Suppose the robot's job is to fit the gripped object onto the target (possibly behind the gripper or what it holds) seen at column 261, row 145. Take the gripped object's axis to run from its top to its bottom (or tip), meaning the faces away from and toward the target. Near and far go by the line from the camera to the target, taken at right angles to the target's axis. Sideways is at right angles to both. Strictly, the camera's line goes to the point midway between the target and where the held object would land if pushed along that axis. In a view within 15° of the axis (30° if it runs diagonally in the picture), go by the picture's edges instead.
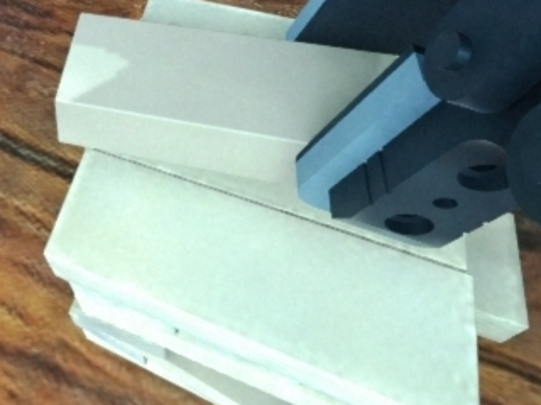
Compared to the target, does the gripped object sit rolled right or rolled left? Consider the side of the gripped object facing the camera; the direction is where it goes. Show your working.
Across its bottom, its midline runs from (71, 95) to (438, 158)
Matched to the target, that would run from (79, 73) to (443, 188)
So it's rolled about 10° right
Answer: Right
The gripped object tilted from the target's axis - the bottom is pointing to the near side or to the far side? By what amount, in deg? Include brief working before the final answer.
Bottom at (241, 124)
10 mm back along its center line: (249, 95)
If it were straight, that would be at (245, 100)
The difference has a component of 5.3 px to the far side
At about 4.29 px/mm, that's 5.3 / 4.29 = 1.2 mm
Its top leans asin(1.2 / 10) = 7° that way, so its bottom points to the near side
Answer: Near side, 7°
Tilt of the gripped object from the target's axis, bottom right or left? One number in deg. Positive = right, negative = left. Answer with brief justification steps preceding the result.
Bottom at (241, 124)
10 mm back along its center line: (249, 95)
If it were straight, that would be at (245, 100)
The difference has a component of 3.6 px right
At about 5.36 px/mm, that's 3.6 / 5.36 = 0.7 mm
Its top leans asin(0.7 / 10) = 4° that way, so its bottom points left
Answer: -4
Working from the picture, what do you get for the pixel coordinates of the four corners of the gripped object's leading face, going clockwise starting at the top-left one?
(82, 54), (423, 106), (455, 218), (58, 142)
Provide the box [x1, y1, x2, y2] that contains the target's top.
[81, 57, 470, 273]
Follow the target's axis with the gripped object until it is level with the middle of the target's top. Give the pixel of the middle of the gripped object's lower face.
(239, 138)
